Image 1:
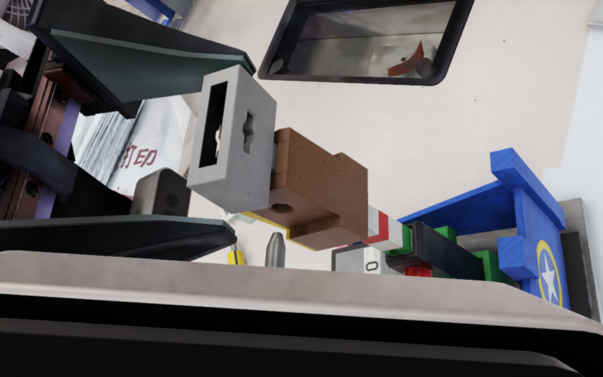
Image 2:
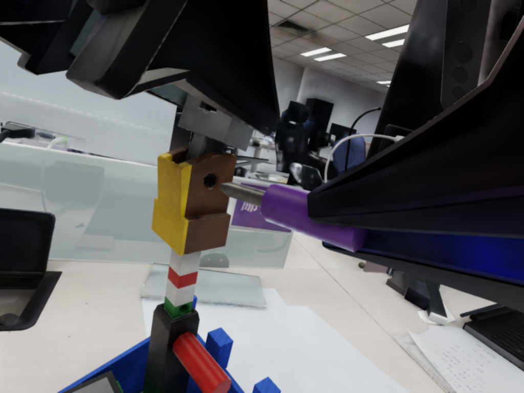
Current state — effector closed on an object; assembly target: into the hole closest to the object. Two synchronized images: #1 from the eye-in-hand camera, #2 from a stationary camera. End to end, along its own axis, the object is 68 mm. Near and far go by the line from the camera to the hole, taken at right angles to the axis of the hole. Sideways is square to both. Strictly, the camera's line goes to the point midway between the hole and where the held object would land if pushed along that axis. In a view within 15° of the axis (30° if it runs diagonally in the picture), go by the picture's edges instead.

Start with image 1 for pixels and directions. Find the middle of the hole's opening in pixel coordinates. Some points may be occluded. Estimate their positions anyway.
(281, 208)

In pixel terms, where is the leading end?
(277, 233)

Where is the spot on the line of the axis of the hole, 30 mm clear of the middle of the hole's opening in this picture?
(275, 287)

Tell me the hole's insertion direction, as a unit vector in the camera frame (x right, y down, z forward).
[0.05, -0.90, 0.43]

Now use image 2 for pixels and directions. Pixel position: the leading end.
(222, 186)

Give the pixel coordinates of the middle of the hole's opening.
(210, 181)

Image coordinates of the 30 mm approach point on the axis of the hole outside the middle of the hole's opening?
(250, 202)

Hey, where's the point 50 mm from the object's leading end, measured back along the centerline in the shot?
(315, 214)

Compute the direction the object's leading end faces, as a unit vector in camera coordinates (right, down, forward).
[-0.76, -0.23, 0.60]

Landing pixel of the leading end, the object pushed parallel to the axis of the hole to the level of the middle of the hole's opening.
(210, 180)

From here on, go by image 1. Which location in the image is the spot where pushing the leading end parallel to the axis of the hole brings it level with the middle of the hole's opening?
(279, 208)

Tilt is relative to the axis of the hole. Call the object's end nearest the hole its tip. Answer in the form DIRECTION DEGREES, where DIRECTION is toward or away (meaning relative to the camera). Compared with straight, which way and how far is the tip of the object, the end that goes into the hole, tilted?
away 8

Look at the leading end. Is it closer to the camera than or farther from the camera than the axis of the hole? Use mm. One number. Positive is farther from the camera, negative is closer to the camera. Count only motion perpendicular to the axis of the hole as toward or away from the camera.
0.1

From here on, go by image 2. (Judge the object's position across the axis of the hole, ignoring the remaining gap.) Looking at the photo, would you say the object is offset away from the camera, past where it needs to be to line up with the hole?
No
